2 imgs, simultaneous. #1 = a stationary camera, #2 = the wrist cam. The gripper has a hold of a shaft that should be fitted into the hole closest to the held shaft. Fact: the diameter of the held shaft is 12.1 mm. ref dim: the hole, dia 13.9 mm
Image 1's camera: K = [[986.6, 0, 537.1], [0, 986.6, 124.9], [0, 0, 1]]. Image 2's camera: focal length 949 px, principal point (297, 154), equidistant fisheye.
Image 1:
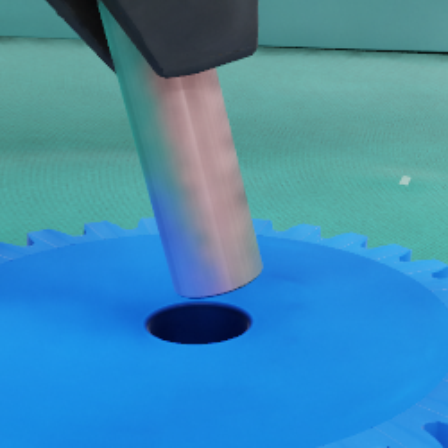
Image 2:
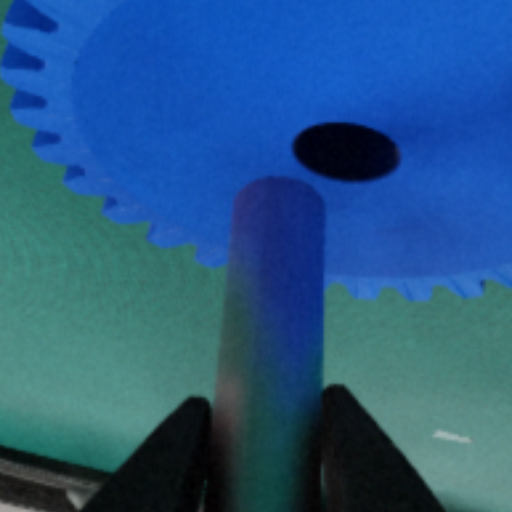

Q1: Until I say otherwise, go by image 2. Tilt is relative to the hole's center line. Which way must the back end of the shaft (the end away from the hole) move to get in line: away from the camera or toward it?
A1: Away from the camera

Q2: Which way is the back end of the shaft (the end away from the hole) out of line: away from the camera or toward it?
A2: Toward it

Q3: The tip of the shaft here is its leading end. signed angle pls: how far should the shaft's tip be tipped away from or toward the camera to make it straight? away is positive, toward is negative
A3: -14°

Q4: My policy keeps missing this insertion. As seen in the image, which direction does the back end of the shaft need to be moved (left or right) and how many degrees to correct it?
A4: Left, 5 degrees

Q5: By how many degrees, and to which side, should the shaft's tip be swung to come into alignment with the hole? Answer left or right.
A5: 5 degrees, right

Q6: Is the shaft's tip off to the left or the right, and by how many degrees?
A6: The left, 5°

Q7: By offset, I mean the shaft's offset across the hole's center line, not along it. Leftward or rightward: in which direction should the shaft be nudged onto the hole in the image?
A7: Rightward
